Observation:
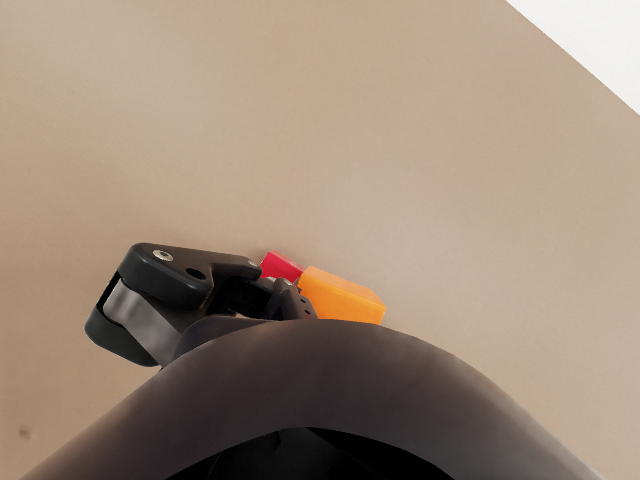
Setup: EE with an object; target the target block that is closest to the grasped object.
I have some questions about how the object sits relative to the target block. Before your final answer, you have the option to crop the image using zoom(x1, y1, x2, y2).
zoom(150, 130, 440, 420)
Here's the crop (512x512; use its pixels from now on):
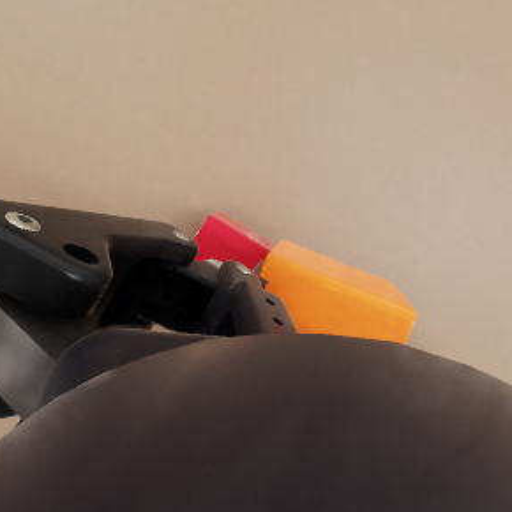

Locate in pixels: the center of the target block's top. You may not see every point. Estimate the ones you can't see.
(227, 291)

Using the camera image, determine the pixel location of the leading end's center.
(315, 315)

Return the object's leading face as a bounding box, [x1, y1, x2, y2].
[239, 238, 392, 393]

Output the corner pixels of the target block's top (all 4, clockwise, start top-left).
(208, 213), (305, 271), (246, 369), (146, 312)

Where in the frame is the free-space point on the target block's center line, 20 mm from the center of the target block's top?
(224, 303)

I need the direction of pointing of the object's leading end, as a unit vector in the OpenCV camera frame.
[0.05, 0.01, 1.00]

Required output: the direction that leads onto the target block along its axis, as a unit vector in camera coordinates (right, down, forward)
[-0.11, 0.01, 0.99]

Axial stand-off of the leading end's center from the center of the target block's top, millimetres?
Can't tell exactly from nearly end-on: roughly 1 to 21 mm. A side view would help.

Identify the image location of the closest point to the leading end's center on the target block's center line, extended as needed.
(226, 296)

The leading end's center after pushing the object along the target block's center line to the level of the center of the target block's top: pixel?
(312, 310)

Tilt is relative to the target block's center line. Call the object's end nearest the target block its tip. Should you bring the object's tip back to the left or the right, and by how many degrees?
The left, 8.9°

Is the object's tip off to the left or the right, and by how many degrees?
The right, 8.9°

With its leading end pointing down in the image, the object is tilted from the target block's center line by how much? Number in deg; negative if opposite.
0.5

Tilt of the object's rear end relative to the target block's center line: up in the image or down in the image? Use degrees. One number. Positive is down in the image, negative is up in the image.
-0.5

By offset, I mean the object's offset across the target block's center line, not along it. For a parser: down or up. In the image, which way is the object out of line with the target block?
down

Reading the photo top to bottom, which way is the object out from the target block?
Toward the bottom

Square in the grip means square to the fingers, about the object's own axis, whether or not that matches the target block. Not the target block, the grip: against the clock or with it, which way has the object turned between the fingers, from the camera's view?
against

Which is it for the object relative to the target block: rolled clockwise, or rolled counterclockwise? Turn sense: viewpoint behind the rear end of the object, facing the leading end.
Counterclockwise

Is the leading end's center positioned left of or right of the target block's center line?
Right

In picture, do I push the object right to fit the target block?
No
